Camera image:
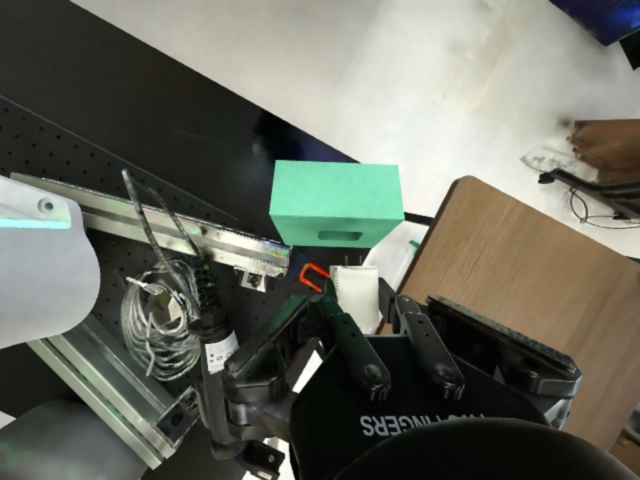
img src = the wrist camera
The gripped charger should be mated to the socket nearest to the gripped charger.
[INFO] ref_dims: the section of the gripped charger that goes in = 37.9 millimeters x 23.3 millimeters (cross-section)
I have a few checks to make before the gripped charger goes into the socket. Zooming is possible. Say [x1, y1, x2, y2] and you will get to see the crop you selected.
[270, 170, 460, 360]
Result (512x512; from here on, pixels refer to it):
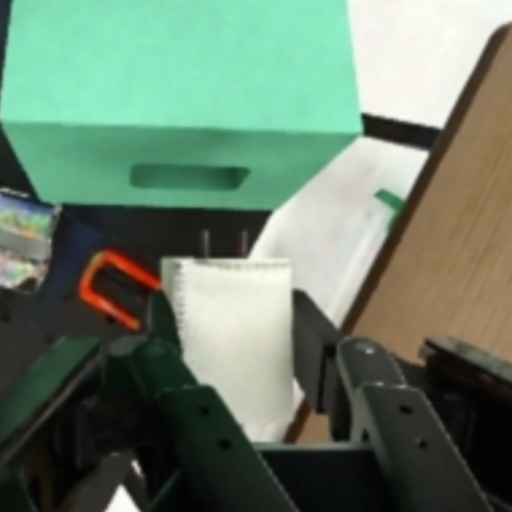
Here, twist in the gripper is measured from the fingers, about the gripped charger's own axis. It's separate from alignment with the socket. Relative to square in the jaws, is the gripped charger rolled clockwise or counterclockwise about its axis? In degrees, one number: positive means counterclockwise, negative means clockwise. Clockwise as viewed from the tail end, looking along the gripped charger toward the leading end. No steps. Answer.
-6
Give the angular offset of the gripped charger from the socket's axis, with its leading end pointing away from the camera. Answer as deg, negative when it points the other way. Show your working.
If it were straight, the gripped charger would be seen about 77° from end-on
It's seen about 87° from end-on
Its tail end leans 87 - 77 = 10° farther from the camera, so its leading end points closer to the camera
Answer: -10
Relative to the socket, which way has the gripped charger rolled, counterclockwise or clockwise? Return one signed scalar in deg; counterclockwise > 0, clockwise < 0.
-7
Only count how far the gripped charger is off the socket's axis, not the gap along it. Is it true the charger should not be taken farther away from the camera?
No
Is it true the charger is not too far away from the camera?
Yes
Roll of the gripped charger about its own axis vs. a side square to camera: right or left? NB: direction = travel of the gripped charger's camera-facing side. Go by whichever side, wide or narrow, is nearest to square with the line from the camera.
Right
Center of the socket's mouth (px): x=187, y=178
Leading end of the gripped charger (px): x=223, y=230
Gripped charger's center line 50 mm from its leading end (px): x=225, y=391
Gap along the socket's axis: 23.1 mm
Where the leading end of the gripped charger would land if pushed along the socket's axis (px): x=221, y=164
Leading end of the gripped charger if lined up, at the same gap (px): x=187, y=240
